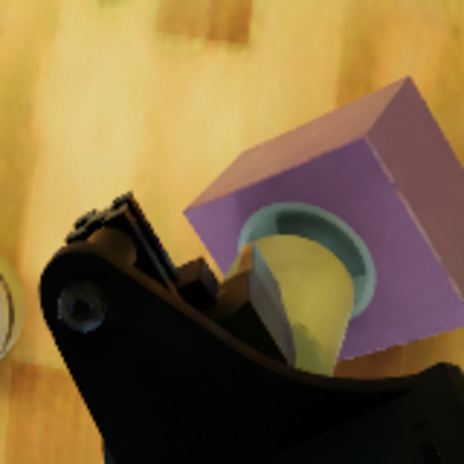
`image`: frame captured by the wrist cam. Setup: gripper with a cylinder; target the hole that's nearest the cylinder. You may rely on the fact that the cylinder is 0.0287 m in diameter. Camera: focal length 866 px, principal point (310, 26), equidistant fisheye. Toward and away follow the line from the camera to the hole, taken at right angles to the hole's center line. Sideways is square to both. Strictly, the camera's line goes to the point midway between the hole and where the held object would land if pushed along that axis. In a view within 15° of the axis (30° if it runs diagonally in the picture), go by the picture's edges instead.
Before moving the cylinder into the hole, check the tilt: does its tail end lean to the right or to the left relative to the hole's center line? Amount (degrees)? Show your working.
Leading end at (291, 290)
10 mm back along its center line: (280, 314)
If it were straight, that would be at (273, 315)
The difference has a component of 5.4 px to the right
At about 4.65 px/mm, that's 5.4 / 4.65 = 1.2 mm
Its tail end leans asin(1.2 / 10) = 7° that way, so its leading end points to the left
Final answer: 7° right

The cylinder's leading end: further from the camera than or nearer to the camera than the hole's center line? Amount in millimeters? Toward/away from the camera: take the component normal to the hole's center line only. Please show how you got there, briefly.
Leading end at (291, 290), hole at (305, 265)
Gap along the axis ≈ 7.1 mm
Pushed straight in, it lands at (302, 273)
Its miss has a component of 7.6 px further from the camera
Scale that way ≈ 3.26 px/mm
Offset = 7.6 / 3.26 = 2.3 mm
Final answer: 2.3 mm further

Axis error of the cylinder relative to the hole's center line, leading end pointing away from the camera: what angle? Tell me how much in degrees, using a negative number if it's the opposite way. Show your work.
If it were straight, the cylinder would be seen about 43° from end-on
It's seen about 35° from end-on
Its tail end leans 43 - 35 = 8° nearer to the camera, so its leading end points further from the camera
Final answer: 8

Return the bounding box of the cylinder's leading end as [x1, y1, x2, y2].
[229, 234, 354, 342]

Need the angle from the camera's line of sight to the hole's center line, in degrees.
41

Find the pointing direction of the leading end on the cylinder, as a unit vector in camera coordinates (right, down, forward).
[0.20, -0.25, 0.95]

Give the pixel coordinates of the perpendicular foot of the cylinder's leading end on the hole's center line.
(293, 282)
